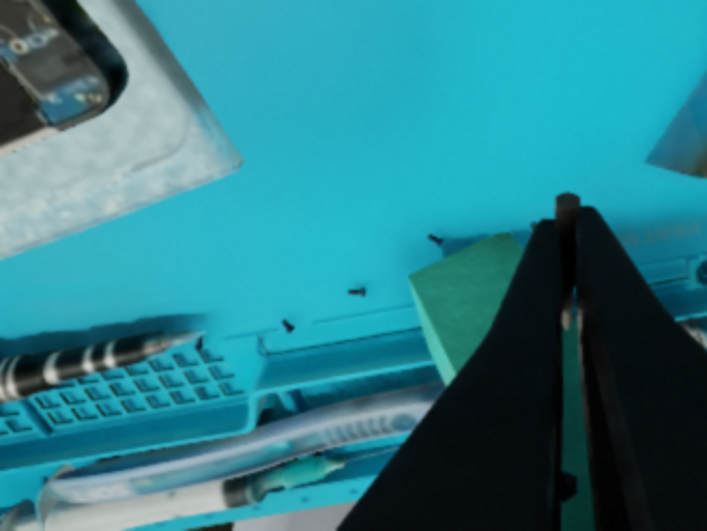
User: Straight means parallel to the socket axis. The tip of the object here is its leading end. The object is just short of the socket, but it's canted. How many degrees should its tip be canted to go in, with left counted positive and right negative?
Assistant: -6.9°
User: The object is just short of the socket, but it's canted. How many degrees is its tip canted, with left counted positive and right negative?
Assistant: +6.9°
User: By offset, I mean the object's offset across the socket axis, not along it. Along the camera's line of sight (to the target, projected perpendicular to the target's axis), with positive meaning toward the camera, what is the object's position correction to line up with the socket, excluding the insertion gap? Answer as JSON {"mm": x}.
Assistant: {"mm": 5.3}
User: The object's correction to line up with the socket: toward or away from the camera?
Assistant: Toward
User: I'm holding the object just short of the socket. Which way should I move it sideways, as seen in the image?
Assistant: Left.
